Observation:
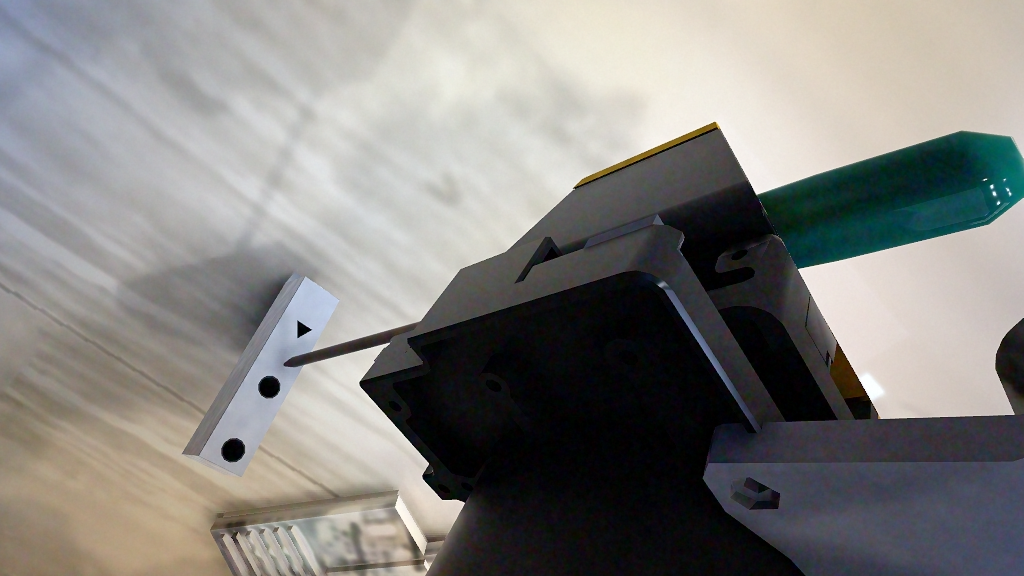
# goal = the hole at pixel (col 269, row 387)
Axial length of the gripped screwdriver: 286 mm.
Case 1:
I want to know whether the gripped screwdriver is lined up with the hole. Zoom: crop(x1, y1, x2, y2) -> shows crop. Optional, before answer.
crop(230, 320, 330, 420)
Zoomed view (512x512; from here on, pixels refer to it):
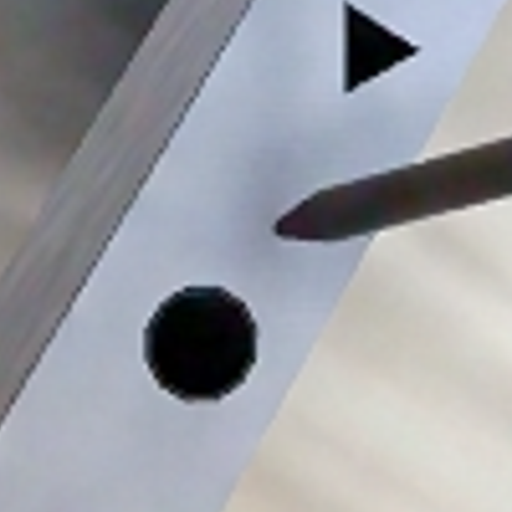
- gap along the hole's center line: 1.2 mm
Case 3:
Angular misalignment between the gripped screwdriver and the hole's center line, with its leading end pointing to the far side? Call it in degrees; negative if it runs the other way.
-6
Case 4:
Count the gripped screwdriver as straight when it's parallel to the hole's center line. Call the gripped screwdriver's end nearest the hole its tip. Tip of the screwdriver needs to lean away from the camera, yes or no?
Yes
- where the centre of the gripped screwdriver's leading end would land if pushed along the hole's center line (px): (272, 230)
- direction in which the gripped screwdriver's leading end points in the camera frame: [-0.72, 0.21, 0.66]
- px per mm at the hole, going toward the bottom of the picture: 11.2
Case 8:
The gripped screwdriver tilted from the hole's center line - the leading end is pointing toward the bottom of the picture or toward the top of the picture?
down
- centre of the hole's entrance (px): (201, 343)
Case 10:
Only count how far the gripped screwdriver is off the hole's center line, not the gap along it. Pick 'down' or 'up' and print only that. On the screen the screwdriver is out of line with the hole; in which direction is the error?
up
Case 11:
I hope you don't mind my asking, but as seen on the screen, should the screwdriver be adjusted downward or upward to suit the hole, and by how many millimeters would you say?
Downward, 9.3 mm
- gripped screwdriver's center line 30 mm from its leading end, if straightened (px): (423, 206)
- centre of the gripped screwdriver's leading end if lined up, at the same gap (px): (207, 343)
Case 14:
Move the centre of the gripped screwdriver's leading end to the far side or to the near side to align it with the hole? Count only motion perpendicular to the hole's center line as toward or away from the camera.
near side
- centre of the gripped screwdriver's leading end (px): (278, 229)
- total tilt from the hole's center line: 7°
